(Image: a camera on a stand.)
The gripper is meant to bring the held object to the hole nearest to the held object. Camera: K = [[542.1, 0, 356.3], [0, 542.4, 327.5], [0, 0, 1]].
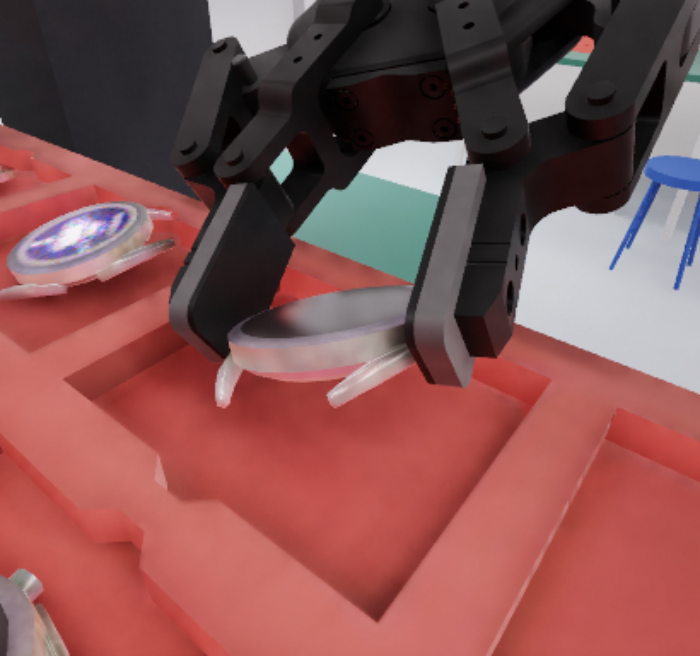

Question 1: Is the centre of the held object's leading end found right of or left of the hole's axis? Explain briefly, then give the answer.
Lower end at [344, 355], hole at [310, 379]
Gap along the axis ≈ 12.2 mm
Pushed straight in, it lands at [343, 397]
Its miss has a component of 33.0 px right
Scale that way ≈ 4.29 px/mm
Offset = 33.0 / 4.29 = 7.7 mm
So: Right

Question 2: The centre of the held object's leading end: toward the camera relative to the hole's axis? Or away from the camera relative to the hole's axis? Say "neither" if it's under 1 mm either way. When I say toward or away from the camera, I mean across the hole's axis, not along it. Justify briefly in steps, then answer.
Lower end at [344, 355], hole at [310, 379]
Gap along the axis ≈ 12.2 mm
Pushed straight in, it lands at [343, 397]
Its miss has a component of 18.4 px toward the camera
Scale that way ≈ 2.88 px/mm
Offset = 18.4 / 2.88 = 6.4 mm
So: Toward

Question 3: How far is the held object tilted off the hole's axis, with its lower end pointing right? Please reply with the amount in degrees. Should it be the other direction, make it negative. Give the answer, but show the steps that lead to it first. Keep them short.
Lower end at [344, 355]
10 mm back along its center line: [335, 310]
If it were straight, that would be at [344, 317]
The difference has a component of 8.2 px left
At about 4.8 px/mm, that's 8.2 / 4.8 = 1.7 mm
Its upper end leans asin(1.7 / 10) = 10° that way, so its lower end points right
So: 10

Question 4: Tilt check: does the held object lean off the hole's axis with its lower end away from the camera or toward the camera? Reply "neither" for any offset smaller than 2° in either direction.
Toward

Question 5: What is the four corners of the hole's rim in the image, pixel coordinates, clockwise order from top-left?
[41, 389], [287, 257], [559, 371], [359, 650]

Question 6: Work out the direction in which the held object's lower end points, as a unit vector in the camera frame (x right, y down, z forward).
[0.17, 0.95, 0.24]

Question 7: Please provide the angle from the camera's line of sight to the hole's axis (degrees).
49°
